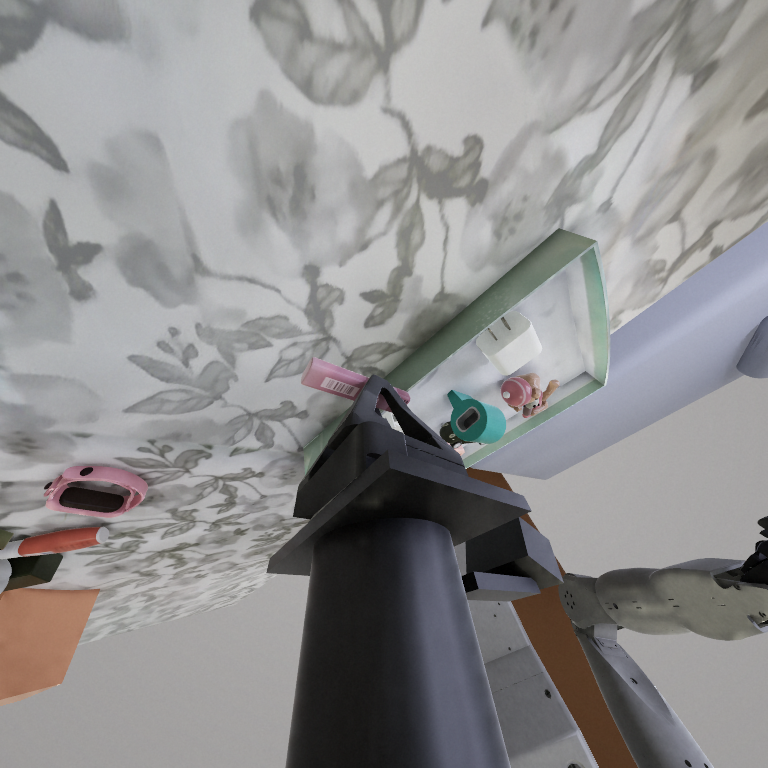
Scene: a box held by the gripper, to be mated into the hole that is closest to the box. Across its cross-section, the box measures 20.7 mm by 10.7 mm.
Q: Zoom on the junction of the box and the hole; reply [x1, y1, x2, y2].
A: [280, 270, 540, 530]
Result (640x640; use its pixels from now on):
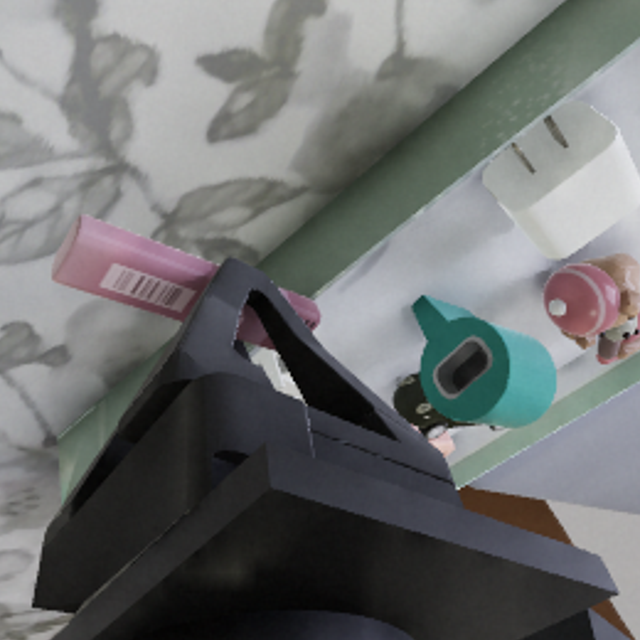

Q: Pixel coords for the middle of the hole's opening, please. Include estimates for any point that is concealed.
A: (461, 367)

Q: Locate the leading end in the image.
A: (304, 329)

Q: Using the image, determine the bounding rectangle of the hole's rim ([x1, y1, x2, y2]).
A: [437, 341, 487, 394]

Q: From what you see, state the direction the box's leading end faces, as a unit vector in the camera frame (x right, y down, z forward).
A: [0.81, 0.31, 0.49]

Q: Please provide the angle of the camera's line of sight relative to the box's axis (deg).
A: 54

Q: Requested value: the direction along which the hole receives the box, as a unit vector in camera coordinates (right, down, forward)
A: [0.79, 0.23, 0.57]

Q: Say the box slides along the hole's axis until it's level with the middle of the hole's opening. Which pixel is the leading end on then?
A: (455, 365)

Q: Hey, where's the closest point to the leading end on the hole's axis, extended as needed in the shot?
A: (309, 331)

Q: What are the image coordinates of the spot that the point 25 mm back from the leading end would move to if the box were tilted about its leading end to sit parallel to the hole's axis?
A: (242, 314)

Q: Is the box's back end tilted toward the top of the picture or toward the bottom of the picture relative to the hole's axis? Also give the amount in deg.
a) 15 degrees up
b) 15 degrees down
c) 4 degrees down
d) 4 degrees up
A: d

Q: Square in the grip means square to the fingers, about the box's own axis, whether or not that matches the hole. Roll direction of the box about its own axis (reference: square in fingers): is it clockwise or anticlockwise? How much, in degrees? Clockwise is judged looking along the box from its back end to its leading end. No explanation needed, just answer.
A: 0 degrees

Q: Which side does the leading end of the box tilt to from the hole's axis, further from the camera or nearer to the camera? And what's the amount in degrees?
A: 5 degrees nearer

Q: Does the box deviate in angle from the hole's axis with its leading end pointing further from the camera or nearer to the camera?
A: Nearer

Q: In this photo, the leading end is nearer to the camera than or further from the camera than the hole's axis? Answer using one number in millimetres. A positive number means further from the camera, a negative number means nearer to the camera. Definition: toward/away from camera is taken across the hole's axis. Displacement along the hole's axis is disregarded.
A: 2.8

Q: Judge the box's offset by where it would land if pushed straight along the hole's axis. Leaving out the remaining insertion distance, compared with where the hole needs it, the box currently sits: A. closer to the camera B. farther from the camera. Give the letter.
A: B

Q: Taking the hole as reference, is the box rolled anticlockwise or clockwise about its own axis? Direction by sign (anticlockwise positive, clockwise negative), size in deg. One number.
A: -2

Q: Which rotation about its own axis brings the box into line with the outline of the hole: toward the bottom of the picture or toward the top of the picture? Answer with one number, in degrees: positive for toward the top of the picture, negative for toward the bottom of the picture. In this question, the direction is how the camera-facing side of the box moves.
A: 2
